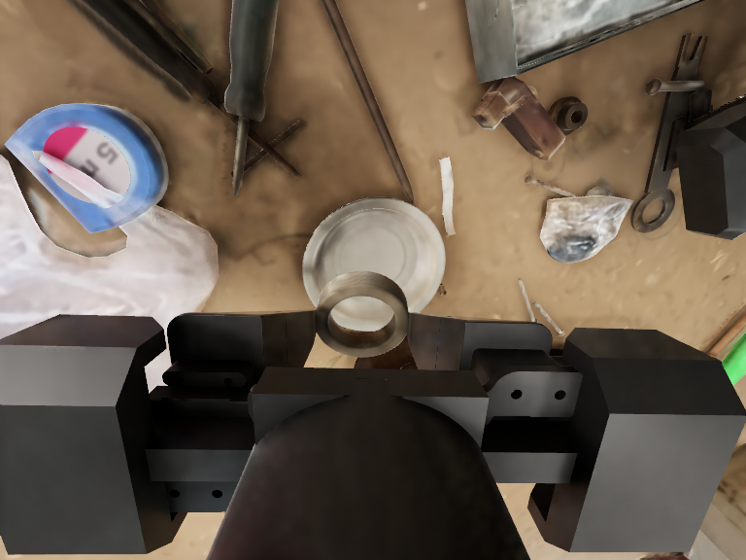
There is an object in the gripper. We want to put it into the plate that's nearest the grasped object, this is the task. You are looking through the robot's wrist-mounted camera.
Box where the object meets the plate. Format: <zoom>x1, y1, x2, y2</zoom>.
<zoom>120, 110, 440, 430</zoom>
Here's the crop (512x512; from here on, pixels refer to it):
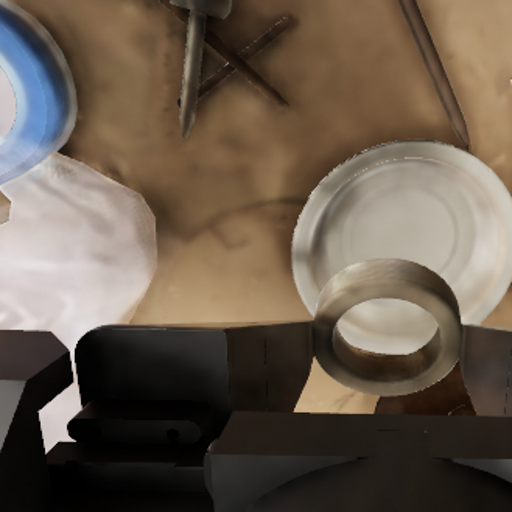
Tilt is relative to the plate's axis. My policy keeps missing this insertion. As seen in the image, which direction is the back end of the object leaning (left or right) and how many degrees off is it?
Left, 11 degrees
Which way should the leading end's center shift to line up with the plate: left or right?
right
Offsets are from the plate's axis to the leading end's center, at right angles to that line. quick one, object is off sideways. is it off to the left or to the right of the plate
to the left
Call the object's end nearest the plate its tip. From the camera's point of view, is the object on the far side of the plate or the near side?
The near side
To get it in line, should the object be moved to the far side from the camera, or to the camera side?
To the far side from the camera, 10.5 mm.
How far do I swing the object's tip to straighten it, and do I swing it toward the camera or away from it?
4°, away from the camera
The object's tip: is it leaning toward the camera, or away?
toward
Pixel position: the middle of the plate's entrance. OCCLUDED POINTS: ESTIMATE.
(410, 258)
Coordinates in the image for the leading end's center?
(387, 317)
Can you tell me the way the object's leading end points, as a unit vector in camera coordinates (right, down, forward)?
[-0.02, -0.55, 0.83]
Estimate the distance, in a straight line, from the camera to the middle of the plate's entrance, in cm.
23.1 cm
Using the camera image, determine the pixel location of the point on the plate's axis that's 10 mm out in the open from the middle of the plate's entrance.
(415, 267)
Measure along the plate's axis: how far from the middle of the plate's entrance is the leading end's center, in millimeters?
55.9 mm
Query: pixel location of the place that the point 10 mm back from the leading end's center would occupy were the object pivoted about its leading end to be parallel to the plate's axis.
(392, 333)
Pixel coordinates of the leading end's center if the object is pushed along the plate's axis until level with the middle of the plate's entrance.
(368, 252)
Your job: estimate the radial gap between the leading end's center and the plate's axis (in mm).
19.7
